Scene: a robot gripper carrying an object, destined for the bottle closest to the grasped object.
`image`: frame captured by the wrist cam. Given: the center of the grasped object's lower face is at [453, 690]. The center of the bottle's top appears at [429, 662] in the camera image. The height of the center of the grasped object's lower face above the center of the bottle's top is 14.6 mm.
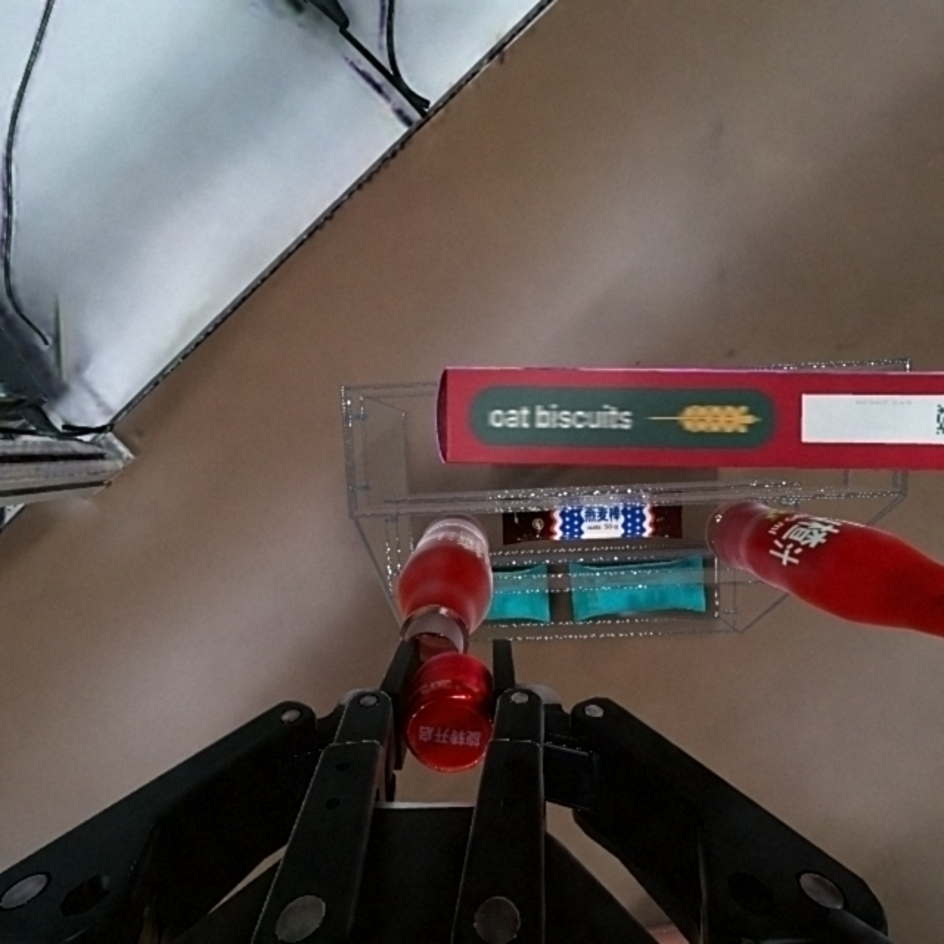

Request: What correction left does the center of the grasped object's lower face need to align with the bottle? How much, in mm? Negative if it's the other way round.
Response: 10.0

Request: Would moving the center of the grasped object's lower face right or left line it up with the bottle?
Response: left

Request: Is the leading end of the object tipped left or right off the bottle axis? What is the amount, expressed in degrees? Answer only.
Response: 1 deg left

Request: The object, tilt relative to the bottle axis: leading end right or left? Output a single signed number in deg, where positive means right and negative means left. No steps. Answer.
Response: -1

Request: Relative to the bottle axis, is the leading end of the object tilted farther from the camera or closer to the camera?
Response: closer

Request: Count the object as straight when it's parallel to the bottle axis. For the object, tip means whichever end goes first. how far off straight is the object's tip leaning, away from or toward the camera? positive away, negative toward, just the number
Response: -6°
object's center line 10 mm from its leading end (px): [451, 712]
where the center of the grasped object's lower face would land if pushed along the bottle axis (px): [456, 666]
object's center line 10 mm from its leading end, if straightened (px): [451, 709]
